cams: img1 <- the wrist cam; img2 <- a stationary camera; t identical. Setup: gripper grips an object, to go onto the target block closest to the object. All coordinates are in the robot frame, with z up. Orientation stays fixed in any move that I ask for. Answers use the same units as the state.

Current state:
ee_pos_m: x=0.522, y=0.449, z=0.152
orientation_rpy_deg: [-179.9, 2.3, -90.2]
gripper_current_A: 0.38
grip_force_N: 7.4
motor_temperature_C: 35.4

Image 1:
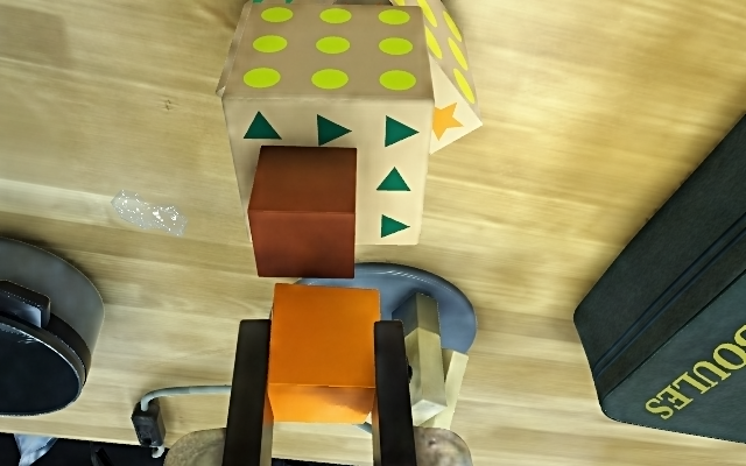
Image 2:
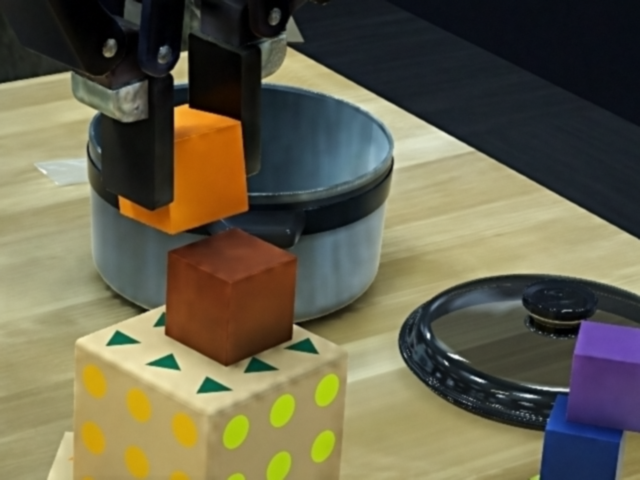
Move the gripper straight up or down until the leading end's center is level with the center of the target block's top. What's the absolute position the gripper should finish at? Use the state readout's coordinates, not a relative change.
x=0.522, y=0.449, z=0.144
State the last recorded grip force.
7.4 N
